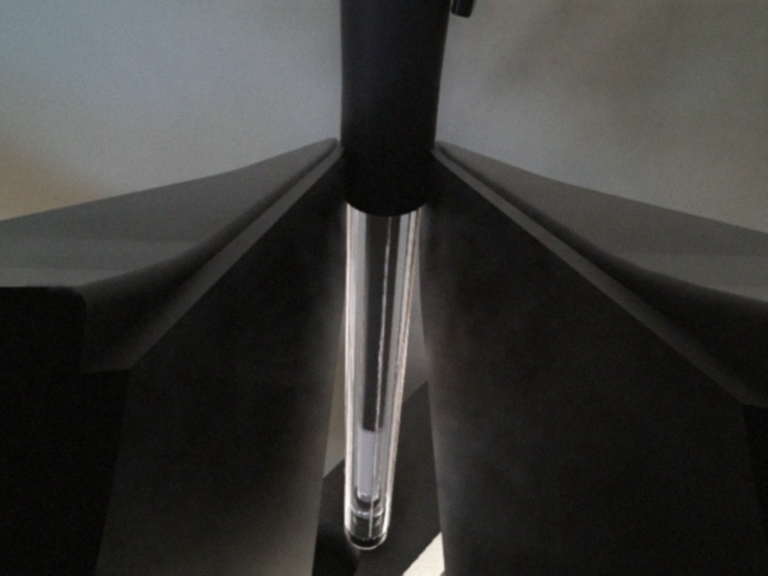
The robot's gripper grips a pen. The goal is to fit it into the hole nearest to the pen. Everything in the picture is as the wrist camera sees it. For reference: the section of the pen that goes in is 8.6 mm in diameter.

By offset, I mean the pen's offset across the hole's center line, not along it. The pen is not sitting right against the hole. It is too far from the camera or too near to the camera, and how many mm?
Too far from the camera, by 4.1 mm.
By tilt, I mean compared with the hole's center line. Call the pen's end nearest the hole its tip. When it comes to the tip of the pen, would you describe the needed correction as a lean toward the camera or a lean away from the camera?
Away
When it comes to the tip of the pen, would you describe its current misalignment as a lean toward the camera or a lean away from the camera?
Toward
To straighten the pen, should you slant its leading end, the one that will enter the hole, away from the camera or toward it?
away
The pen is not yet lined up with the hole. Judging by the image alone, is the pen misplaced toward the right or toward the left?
Toward the right
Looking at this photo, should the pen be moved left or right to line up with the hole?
It should be moved left.
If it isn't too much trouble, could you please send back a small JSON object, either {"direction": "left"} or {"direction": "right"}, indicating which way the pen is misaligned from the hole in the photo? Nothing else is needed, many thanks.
{"direction": "right"}
